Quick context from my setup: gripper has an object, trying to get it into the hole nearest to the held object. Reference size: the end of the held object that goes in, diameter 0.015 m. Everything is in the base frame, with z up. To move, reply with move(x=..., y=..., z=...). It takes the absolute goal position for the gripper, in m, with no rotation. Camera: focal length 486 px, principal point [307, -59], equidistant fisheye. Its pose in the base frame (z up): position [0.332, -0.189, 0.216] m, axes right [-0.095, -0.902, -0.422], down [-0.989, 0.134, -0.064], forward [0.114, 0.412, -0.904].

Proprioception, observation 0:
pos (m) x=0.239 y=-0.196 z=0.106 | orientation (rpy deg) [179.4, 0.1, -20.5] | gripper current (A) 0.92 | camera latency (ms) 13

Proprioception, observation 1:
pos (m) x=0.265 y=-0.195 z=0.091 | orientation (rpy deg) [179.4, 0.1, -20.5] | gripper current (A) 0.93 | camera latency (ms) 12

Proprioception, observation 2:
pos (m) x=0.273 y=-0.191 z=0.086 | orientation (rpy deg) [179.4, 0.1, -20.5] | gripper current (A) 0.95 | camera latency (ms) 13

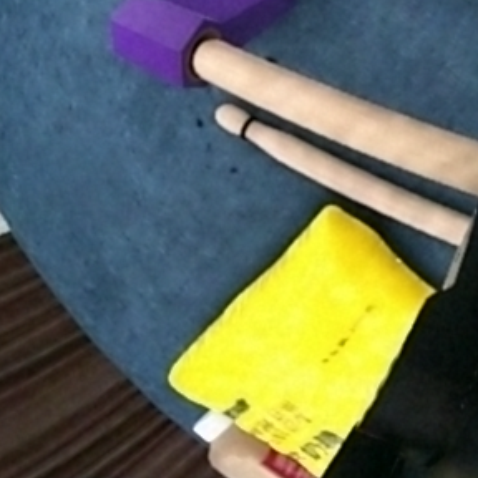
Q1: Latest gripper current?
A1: 0.95 A

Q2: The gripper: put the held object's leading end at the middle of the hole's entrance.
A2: move(x=0.272, y=-0.189, z=0.082)

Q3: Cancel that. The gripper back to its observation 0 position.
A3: move(x=0.239, y=-0.196, z=0.106)
